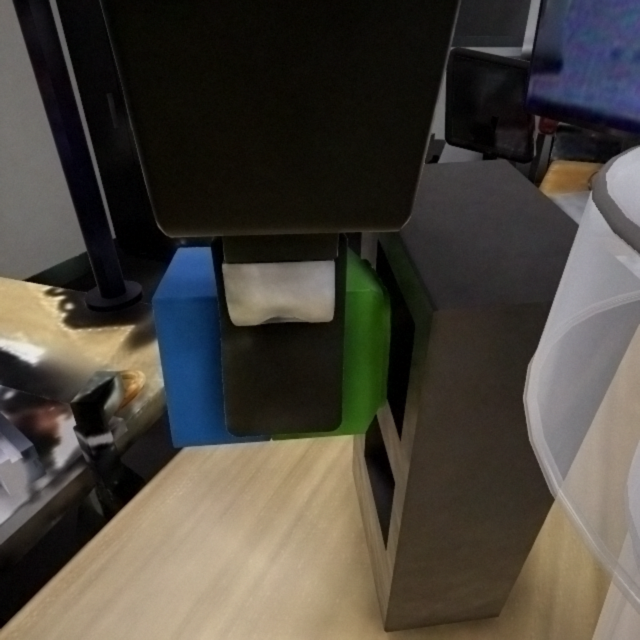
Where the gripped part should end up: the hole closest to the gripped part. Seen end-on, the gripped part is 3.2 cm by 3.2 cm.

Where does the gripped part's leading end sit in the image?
(375, 330)
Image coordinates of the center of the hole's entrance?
(388, 337)
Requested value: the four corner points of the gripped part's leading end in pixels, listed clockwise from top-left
(366, 254), (393, 296), (386, 415), (362, 355)
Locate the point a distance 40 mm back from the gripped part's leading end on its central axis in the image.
(192, 339)
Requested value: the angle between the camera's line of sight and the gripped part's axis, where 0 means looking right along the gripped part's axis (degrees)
78°
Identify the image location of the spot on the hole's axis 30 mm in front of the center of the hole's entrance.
(254, 349)
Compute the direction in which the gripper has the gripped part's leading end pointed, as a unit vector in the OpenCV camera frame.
[0.99, -0.05, 0.10]
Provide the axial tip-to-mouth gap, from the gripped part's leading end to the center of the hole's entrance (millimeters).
3.0 mm
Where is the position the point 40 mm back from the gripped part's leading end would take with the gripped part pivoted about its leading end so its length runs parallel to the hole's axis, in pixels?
(193, 346)
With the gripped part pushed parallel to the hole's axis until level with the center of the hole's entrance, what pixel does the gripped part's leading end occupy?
(388, 329)
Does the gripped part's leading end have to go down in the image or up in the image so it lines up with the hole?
Down
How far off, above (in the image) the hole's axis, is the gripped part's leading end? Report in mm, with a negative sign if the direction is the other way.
1.8
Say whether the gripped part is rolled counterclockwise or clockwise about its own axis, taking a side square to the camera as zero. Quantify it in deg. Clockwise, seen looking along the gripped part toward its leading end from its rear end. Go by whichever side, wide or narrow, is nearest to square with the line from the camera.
Clockwise, 26°
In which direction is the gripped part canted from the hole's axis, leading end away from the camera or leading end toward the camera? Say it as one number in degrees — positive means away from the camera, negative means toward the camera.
1
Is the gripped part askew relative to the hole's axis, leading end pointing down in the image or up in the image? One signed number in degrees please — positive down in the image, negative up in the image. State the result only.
2
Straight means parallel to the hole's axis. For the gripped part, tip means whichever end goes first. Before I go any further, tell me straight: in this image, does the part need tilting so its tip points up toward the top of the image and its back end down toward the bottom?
Yes
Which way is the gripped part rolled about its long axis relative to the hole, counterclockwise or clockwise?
Counterclockwise
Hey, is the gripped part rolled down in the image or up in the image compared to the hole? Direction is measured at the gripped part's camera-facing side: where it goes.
Up
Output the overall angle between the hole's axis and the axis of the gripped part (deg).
2°
